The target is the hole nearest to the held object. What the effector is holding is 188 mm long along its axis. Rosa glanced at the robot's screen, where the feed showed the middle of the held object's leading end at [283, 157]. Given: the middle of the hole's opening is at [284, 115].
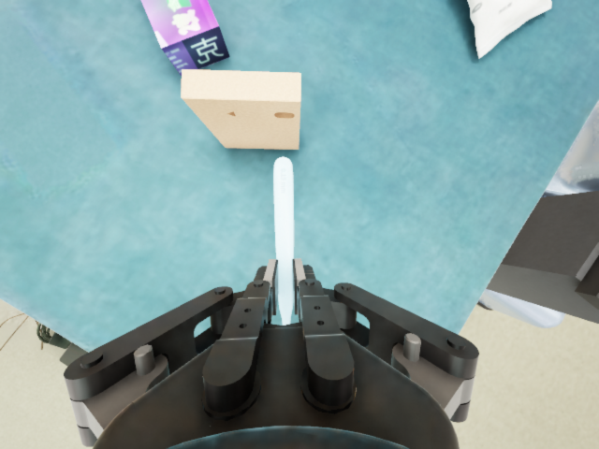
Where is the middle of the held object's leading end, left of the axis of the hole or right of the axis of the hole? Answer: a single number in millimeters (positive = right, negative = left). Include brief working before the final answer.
Leading end at [283, 157], hole at [284, 115]
Gap along the axis ≈ 33.4 mm
Pushed straight in, it lands at [284, 115]
Its miss has a component of 0.4 px left
Scale that way ≈ 1.26 px/mm
Offset = 0.4 / 1.26 = 0.3 mm
Answer: -0.3
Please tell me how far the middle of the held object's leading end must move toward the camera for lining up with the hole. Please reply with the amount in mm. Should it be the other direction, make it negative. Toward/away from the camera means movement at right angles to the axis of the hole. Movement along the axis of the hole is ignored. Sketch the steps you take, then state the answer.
Leading end at [283, 157], hole at [284, 115]
Gap along the axis ≈ 33.4 mm
Pushed straight in, it lands at [284, 115]
Its miss has a component of 0.2 px away from the camera
Scale that way ≈ 0.65 px/mm
Offset = 0.2 / 0.65 = 0.3 mm
Answer: 0.3
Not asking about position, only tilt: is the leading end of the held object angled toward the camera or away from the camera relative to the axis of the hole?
Away
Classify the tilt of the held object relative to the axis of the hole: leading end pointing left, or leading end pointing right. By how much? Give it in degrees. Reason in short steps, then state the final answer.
Leading end at [283, 157]
50 mm back along its center line: [282, 218]
If it were straight, that would be at [282, 219]
The difference has a component of 0.7 px right
At about 1.3 px/mm, that's 0.7 / 1.3 = 0.5 mm
Its tail end leans asin(0.5 / 50) = 1° that way, so its leading end points left
Answer: 1° left
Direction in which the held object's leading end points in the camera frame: [-0.01, -0.98, 0.19]
